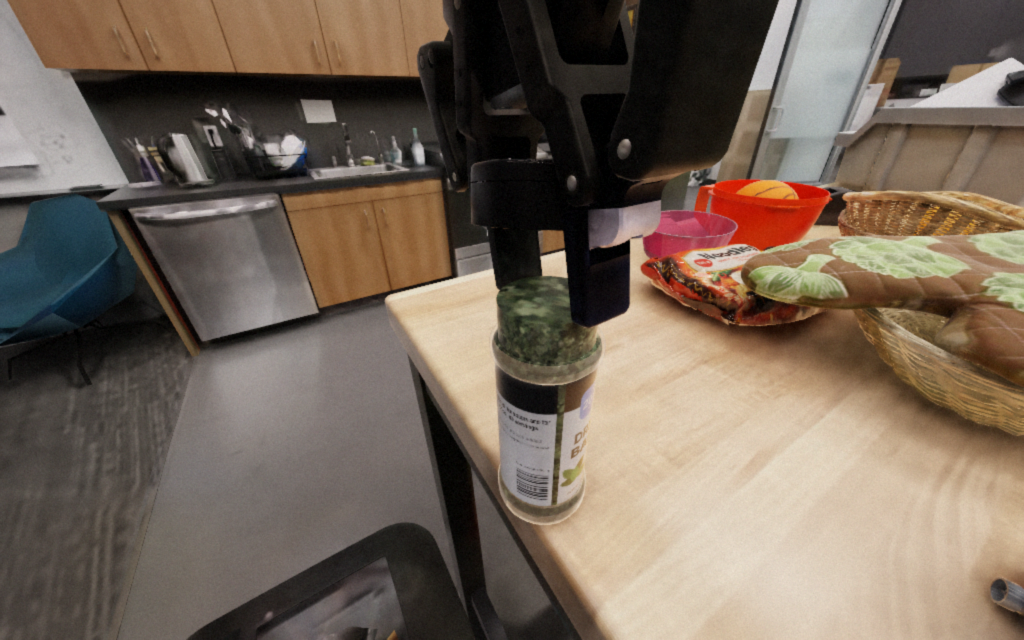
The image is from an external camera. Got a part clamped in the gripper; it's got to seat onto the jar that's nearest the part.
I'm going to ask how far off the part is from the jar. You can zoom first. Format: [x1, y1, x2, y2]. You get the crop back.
[390, 90, 670, 370]
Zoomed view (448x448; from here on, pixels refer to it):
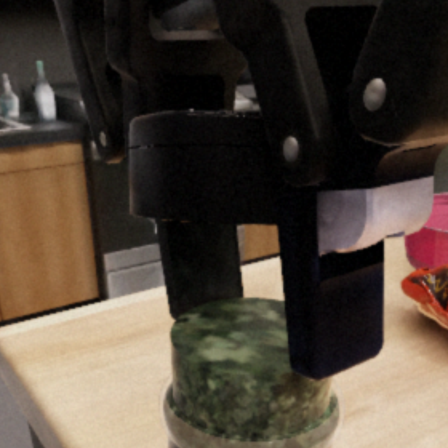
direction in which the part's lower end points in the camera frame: [-0.03, 0.95, 0.32]
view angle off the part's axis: 87 degrees
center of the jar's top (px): (252, 331)
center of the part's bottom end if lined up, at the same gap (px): (256, 219)
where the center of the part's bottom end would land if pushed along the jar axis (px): (237, 326)
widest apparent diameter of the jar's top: 167 px
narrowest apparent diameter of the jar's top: 77 px
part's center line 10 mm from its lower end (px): (241, 170)
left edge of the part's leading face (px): (131, 213)
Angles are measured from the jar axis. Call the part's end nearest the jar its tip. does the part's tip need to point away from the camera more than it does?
yes
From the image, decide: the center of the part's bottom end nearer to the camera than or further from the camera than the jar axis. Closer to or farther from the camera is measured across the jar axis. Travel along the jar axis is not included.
further
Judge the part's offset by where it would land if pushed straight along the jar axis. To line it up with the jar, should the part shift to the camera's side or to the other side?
the camera's side
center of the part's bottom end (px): (239, 216)
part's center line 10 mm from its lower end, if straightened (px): (240, 171)
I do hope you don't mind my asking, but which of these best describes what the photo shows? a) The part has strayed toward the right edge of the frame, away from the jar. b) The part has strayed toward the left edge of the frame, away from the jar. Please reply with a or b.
b
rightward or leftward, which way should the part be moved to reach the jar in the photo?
rightward
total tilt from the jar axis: 13 degrees
